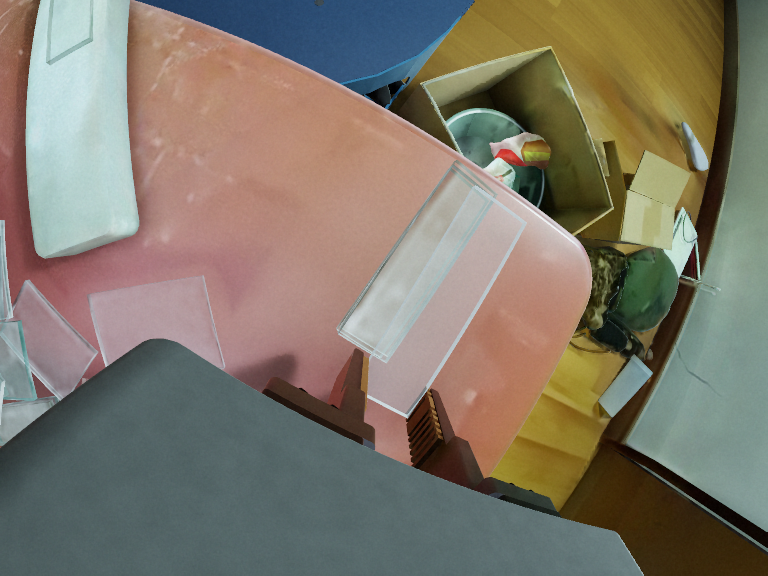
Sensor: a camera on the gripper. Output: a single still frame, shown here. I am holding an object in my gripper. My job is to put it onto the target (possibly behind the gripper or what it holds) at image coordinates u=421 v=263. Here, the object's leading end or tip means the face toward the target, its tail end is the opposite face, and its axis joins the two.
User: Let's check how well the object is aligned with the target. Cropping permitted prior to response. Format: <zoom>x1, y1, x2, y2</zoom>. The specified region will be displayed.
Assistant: <zoom>200, 40, 610, 450</zoom>
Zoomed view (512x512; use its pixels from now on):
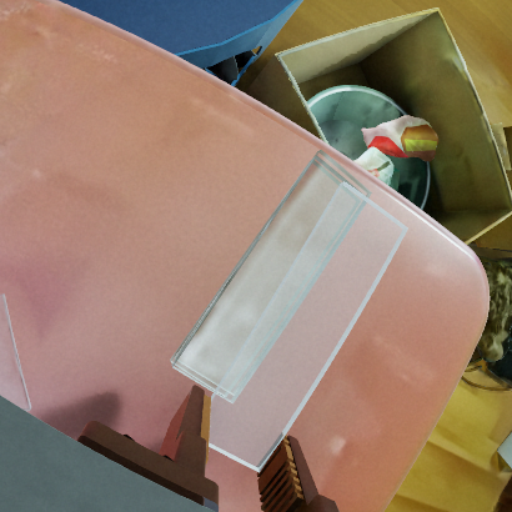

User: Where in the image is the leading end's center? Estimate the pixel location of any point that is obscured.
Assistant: (301, 328)

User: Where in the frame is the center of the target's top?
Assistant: (276, 278)

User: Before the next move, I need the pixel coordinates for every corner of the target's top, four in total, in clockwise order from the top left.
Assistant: (317, 154), (370, 199), (233, 405), (171, 367)

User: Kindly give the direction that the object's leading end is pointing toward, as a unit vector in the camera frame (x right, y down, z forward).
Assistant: [-0.11, -0.09, 0.99]

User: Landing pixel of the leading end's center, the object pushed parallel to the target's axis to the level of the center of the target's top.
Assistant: (285, 320)

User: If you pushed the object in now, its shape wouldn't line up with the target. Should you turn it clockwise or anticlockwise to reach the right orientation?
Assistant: Turn it clockwise.

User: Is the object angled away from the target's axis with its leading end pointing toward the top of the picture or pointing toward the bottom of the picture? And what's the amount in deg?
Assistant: 0.8 deg down

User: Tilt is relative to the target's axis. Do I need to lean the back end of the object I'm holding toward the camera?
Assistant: No.

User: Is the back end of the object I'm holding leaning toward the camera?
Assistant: Yes.

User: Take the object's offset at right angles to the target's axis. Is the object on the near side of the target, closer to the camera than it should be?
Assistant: No

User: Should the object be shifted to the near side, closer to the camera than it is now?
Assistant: Yes
